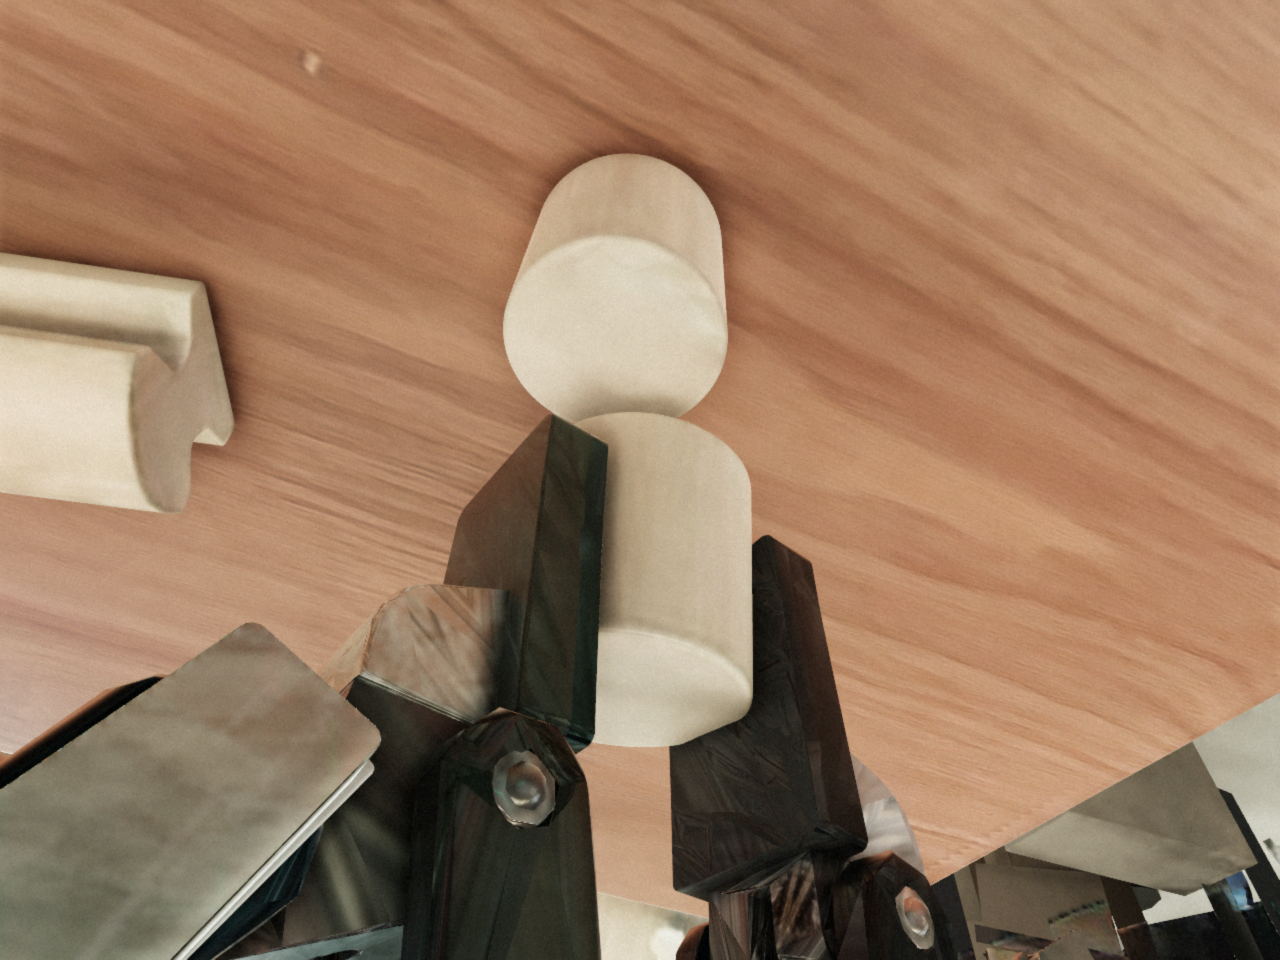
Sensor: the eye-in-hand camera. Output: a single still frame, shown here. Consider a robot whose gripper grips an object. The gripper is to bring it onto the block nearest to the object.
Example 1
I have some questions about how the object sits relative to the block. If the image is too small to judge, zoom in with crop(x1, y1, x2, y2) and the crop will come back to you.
crop(280, 60, 1000, 780)
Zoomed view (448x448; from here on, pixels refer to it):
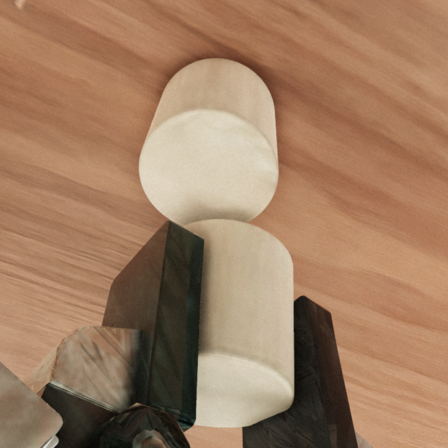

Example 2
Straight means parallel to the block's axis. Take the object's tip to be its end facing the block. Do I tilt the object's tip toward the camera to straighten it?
No.

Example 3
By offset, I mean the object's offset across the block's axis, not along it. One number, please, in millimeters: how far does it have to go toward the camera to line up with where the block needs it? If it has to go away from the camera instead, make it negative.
+16 mm

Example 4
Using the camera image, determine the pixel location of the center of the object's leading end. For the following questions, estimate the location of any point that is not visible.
[225, 265]

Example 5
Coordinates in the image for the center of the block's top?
[208, 177]

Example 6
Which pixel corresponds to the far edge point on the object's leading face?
[221, 304]

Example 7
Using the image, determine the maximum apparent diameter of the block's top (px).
141

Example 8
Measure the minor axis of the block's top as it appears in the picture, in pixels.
121

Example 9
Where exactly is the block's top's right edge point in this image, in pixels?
[278, 183]

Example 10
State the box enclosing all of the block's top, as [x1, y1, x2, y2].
[138, 110, 279, 232]

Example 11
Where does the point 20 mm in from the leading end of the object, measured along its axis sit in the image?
[216, 346]

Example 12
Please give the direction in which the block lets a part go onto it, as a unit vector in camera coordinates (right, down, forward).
[0.04, -0.65, 0.76]

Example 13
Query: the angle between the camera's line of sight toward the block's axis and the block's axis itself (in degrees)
31

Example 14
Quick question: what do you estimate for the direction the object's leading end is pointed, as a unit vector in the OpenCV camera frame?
[0.08, -0.75, 0.65]

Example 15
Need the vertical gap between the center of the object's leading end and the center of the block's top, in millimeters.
8

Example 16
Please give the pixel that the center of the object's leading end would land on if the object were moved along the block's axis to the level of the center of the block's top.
[226, 241]

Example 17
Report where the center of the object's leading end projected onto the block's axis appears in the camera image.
[205, 200]

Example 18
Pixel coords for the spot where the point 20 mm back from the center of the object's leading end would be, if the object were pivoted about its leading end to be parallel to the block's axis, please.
[221, 337]
